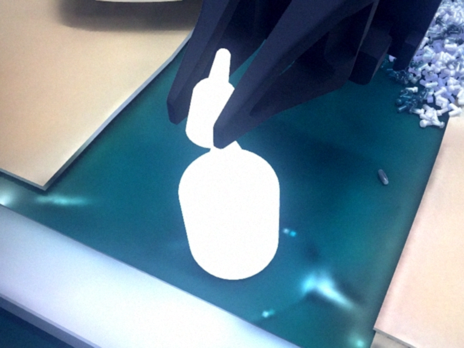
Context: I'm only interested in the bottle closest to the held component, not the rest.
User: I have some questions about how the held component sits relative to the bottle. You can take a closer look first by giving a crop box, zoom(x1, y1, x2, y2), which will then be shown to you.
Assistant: zoom(70, 0, 300, 230)
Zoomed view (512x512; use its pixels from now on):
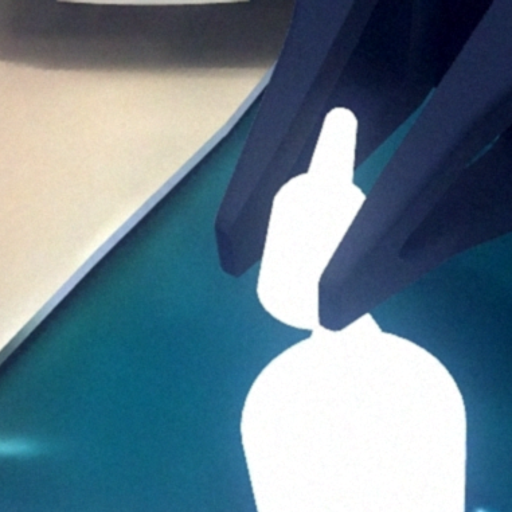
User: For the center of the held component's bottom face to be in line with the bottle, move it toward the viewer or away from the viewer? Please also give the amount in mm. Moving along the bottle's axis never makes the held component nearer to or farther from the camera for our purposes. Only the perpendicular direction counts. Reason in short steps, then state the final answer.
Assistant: Leading end at (306,294), bottle at (346,334)
Gap along the axis ≈ 18.3 mm
Pushed straight on, it lands at (314,361)
Its miss has a component of 24.1 px toward the viewer
Scale that way ≈ 4.18 px/mm
Offset = 24.1 / 4.18 = 5.8 mm
=> away, 5.8 mm
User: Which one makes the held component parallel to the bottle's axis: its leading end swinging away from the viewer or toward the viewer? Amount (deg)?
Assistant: away, 4 degrees
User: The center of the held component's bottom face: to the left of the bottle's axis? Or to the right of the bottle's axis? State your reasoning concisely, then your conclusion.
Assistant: Leading end at (306,294), bottle at (346,334)
Gap along the axis ≈ 18.3 mm
Pushed straight on, it lands at (314,361)
Its miss has a component of 34.2 px to the left
Scale that way ≈ 5.44 px/mm
Offset = 34.2 / 5.44 = 6.3 mm
=> left
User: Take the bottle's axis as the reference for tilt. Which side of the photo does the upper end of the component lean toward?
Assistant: The right.
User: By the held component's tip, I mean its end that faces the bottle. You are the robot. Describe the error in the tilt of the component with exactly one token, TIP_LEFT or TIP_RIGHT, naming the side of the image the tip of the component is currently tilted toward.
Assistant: TIP_LEFT
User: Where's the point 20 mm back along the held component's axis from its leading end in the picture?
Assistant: (327,203)
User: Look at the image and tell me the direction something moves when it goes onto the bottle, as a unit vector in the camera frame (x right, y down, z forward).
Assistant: [0.04, 0.61, 0.79]
